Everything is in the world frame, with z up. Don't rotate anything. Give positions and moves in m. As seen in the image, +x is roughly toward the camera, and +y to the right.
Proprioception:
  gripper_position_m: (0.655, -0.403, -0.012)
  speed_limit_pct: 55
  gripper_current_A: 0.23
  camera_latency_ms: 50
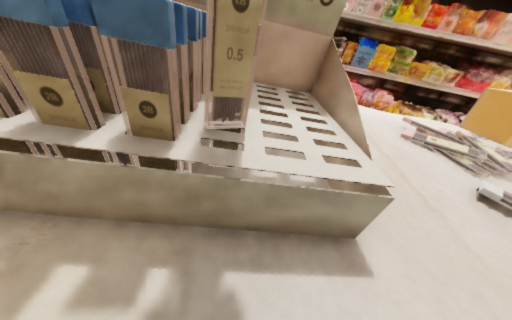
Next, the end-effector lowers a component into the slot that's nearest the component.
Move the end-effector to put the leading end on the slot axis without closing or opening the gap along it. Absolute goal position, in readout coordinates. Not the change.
(0.655, -0.403, -0.012)
